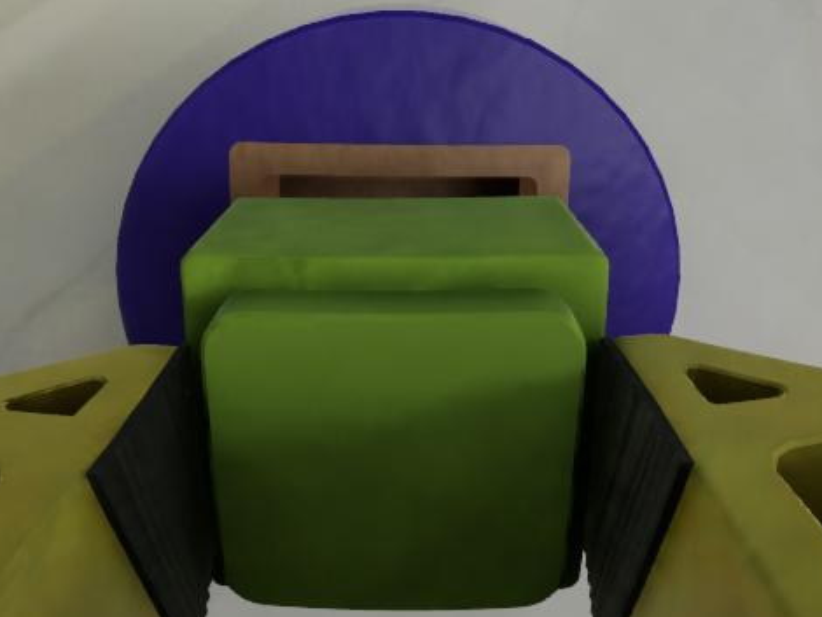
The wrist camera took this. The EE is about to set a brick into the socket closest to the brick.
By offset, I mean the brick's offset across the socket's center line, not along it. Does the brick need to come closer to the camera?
No.

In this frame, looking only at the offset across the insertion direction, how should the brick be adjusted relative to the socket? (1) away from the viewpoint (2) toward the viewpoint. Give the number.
1

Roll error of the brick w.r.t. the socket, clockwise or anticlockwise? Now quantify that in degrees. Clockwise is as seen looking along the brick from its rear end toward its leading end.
anticlockwise, 1°

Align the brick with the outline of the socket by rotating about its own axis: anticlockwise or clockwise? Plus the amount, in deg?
clockwise, 1°

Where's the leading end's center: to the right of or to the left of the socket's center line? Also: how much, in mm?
right, 0.1 mm

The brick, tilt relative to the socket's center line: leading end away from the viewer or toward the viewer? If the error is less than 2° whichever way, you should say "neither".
away

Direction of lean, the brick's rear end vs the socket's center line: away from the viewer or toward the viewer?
toward

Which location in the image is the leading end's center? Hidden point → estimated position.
(397, 351)

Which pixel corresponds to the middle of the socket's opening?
(397, 304)

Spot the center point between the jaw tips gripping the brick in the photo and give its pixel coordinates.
(395, 357)

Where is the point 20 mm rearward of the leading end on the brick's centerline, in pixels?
(393, 453)

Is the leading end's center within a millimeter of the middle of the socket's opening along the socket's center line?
no

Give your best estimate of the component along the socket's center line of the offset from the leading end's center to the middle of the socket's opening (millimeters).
20.8 mm

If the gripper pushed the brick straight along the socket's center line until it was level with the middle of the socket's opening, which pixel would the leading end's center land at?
(398, 275)

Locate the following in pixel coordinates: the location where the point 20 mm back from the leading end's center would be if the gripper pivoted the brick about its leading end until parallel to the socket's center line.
(396, 464)
